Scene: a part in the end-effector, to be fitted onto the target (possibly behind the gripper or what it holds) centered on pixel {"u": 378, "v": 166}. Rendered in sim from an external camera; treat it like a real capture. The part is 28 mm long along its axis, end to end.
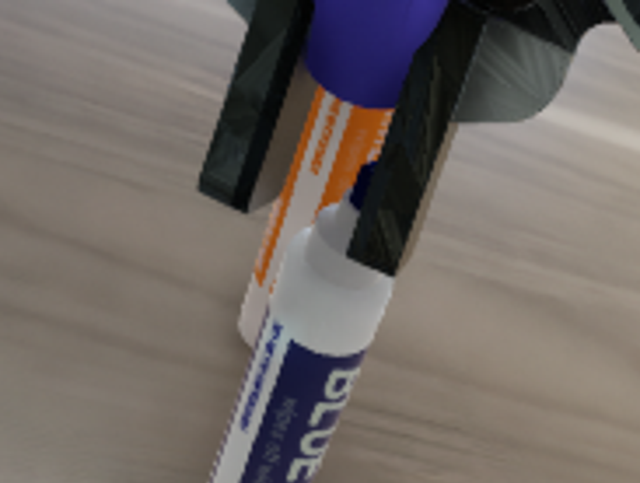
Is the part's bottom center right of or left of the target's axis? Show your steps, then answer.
Bottom at (360, 73), target at (378, 166)
Gap along the axis ≈ 11.1 mm
Pushed straight on, it lands at (339, 135)
Its miss has a component of 48.0 px left
Scale that way ≈ 7.15 px/mm
Offset = 48.0 / 7.15 = 6.7 mm
Answer: Left
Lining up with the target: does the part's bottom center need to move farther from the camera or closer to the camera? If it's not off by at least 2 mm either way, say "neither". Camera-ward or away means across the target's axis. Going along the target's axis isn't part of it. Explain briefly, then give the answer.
Bottom at (360, 73), target at (378, 166)
Gap along the axis ≈ 11.1 mm
Pushed straight on, it lands at (339, 135)
Its miss has a component of 12.1 px farther from the camera
Scale that way ≈ 4.26 px/mm
Offset = 12.1 / 4.26 = 2.8 mm
Answer: Closer
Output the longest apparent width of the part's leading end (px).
116 px
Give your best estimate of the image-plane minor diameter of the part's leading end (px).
65 px
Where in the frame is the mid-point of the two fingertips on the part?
(311, 224)
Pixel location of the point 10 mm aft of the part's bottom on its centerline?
(376, 9)
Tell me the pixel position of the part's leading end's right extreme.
(414, 94)
